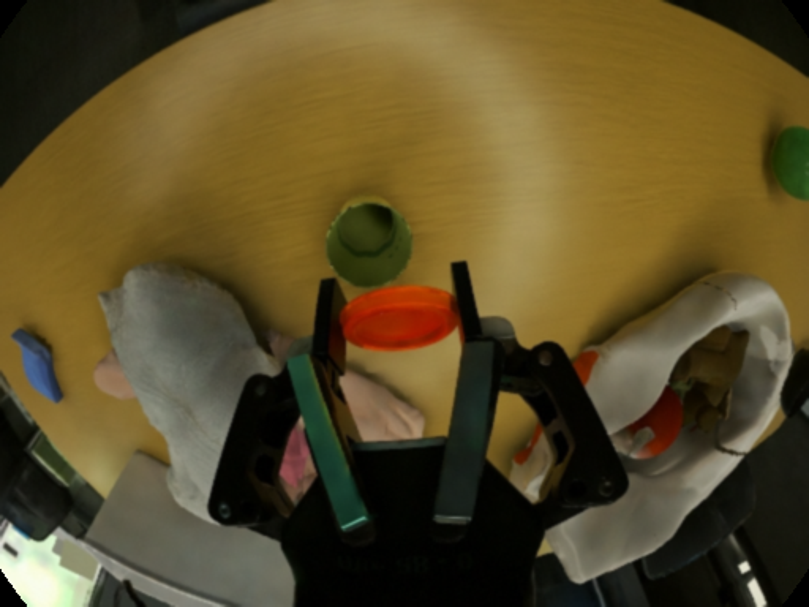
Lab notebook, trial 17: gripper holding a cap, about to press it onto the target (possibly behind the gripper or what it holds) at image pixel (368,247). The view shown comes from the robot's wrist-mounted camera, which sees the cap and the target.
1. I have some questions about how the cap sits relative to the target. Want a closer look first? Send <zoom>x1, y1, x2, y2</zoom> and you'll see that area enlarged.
<zoom>230, 130, 540, 440</zoom>
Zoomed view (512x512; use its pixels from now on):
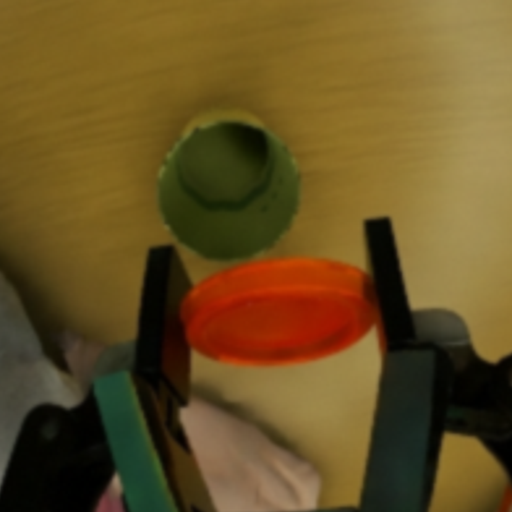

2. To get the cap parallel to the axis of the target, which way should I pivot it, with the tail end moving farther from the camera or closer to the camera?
closer

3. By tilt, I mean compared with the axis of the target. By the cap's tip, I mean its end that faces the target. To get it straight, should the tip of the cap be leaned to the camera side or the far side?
Lean it 35° to the far side.

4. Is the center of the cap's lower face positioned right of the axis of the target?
yes

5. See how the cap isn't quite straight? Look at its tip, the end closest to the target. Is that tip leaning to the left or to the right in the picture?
Left

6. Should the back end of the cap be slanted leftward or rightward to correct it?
It should be slanted leftward.

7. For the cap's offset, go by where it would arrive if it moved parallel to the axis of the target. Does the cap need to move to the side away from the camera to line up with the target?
No
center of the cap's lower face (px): (279,307)
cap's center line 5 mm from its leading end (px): (281,325)
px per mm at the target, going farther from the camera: 3.1
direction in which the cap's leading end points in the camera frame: [-0.10, -0.88, 0.46]
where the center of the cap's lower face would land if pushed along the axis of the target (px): (275,252)
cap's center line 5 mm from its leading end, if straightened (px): (280,317)
